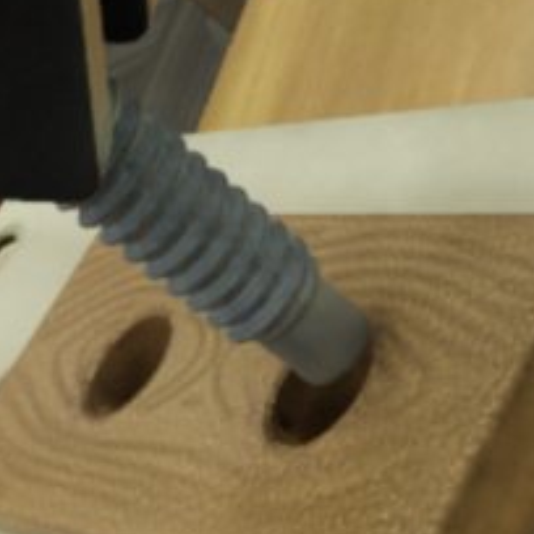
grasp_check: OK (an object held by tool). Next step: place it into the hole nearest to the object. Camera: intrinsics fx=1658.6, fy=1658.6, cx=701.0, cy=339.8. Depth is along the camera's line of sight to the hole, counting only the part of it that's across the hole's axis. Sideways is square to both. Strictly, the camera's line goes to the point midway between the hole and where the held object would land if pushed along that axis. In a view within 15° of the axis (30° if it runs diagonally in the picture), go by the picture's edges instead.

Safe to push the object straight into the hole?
Not yet. Tilt the object's back end 4 degrees nearer to the camera, pivoting on its leading end. Move the object 4 mm toward the bottom of the picture. Then push it straight in.
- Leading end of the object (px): x=341, y=351
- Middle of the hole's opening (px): x=318, y=383
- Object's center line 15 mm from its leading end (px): x=223, y=255
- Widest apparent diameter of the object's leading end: 90 px
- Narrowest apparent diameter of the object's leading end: 41 px
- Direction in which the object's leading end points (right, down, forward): [0.58, 0.57, 0.58]
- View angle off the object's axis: 63 degrees
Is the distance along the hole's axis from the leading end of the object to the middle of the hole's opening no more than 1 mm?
Yes
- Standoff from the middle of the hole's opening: 1 mm
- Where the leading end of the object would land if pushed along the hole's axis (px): x=347, y=355
